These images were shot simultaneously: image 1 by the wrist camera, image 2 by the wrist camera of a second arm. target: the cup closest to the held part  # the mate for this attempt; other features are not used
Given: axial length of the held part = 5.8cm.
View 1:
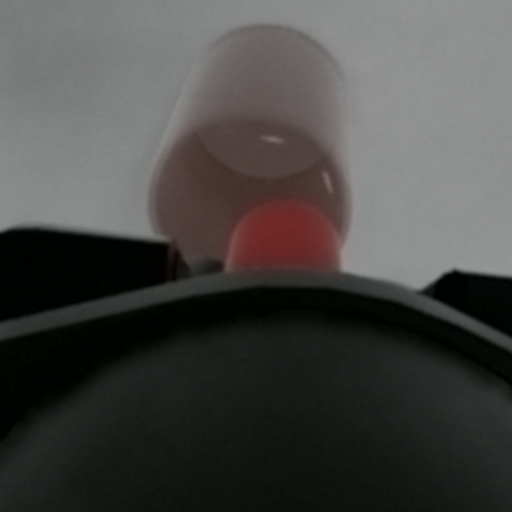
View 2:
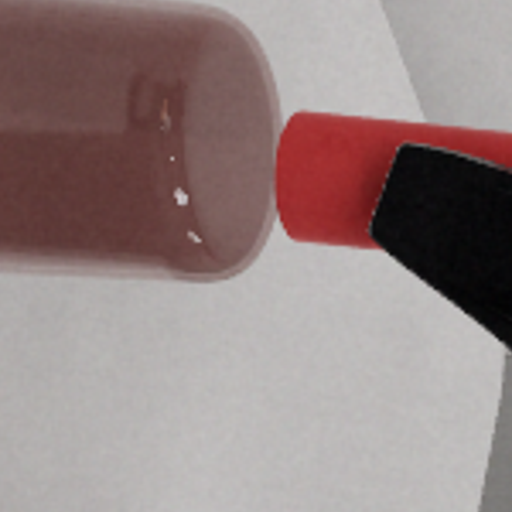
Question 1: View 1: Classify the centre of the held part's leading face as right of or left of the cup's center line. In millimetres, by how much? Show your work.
Leading end at x=285, y=248, cup at x=248, y=221
Gap along the axis ≈ 17.6 mm
Pushed straight on, it lands at x=287, y=214
Its miss has a component of 38.8 px right
Scale that way ≈ 3.56 px/mm
Offset = 38.8 / 3.56 = 10.9 mm
Answer: 10.9 mm right

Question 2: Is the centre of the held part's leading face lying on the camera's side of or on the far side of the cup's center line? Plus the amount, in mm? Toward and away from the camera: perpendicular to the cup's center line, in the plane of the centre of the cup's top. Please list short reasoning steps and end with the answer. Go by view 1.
View 1: leading end at x=285, y=248, cup at x=248, y=221
View 2: leading end at x=298, y=176, cup at x=239, y=149
Let g be the gap along the axis, d the offset away from view 1's camera, and s the offset to the right in view 1
s ≈ 10.9 mm
In view 1 it looks 5.2 mm out along the axis: 0.5 g + 0.86 d - 0.05 s = 5.2
In view 2 it looks 12.1 mm out along the axis: 0.92 g - 0.04 d - 0.39 s = 12.1
Solving: g = 17.6 mm, d = -3.6 mm
Answer: 3.6 mm to the camera's side
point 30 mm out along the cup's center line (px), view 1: x=237, y=283
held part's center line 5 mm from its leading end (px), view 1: x=285, y=258
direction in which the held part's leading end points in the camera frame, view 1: [0.03, -0.50, 0.87]
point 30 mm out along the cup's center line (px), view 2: x=371, y=159
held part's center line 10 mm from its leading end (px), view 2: x=343, y=181
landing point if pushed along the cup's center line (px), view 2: x=219, y=170
